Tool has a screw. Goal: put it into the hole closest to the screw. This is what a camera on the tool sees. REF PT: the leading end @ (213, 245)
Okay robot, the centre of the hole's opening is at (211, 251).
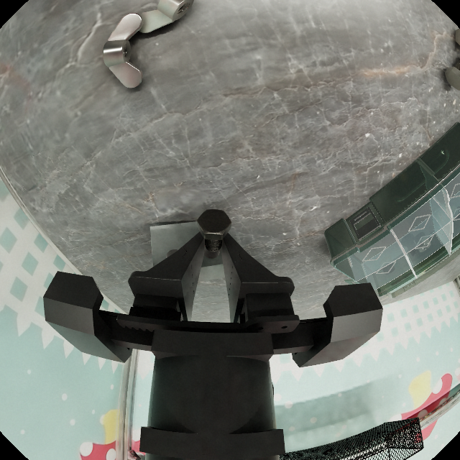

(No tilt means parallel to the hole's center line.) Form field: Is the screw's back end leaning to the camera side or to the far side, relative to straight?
The back end leans 8° to the camera side.
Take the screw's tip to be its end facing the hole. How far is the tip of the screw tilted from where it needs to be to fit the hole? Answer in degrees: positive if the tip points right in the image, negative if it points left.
+4°
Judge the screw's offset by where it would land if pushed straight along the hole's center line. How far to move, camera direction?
7.8 mm away from the camera.
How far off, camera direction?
7.8 mm too close to the camera.
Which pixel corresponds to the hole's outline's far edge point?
(212, 244)
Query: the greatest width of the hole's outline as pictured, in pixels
17 px
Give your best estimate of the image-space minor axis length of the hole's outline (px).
14 px
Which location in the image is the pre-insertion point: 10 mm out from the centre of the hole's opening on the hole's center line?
(212, 244)
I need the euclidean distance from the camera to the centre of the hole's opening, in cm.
19.5 cm
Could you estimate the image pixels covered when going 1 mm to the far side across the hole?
0.9
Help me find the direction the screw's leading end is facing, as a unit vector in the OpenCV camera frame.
[-0.08, 0.58, 0.81]
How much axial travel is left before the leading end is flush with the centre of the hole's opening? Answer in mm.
18.8 mm
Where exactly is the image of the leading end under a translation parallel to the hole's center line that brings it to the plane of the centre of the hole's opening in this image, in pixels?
(211, 258)
